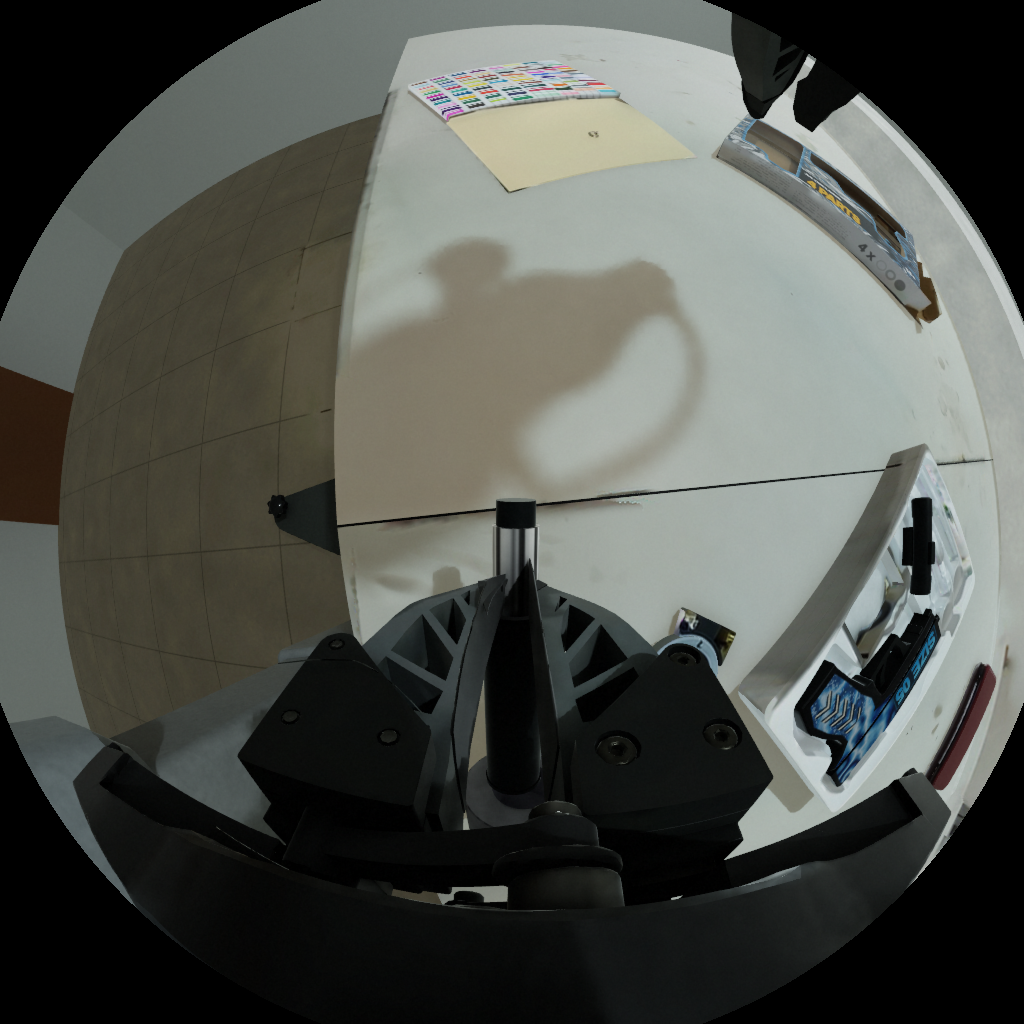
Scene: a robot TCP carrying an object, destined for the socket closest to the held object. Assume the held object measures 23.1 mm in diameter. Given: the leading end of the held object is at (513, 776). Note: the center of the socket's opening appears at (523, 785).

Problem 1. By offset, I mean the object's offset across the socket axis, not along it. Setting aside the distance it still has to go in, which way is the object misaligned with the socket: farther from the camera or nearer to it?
Nearer

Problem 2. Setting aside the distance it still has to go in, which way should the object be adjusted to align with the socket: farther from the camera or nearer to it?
Farther
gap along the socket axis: 10.2 mm
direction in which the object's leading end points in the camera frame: [-0.01, 0.99, 0.13]
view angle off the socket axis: 38 degrees

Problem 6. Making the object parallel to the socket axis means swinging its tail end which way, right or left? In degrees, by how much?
left, 1 degree

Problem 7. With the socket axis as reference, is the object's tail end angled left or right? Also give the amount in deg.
right, 1 degree

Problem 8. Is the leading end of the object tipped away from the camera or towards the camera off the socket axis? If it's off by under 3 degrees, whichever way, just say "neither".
neither

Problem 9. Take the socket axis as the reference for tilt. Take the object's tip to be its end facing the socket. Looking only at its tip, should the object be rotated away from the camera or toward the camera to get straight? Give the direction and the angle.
Away from the camera, 2°
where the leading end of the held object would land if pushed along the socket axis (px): (513, 789)
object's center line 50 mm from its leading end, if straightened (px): (510, 688)
